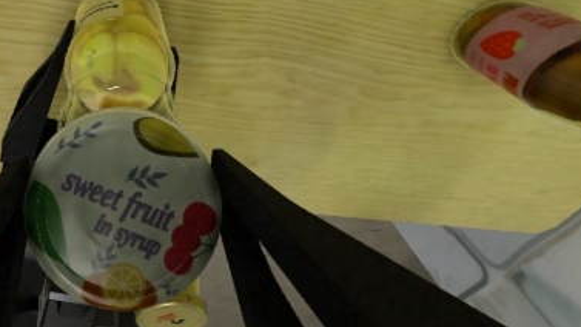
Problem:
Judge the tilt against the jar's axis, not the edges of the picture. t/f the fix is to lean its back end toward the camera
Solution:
false

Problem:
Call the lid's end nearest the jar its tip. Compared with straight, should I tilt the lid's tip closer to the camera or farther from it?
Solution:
Closer to the camera.

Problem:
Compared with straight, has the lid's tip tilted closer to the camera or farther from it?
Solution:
Farther from the camera.

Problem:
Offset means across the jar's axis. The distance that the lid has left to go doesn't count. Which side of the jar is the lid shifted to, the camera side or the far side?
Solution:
The camera side, 12 mm.

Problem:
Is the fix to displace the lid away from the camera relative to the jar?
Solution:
Yes
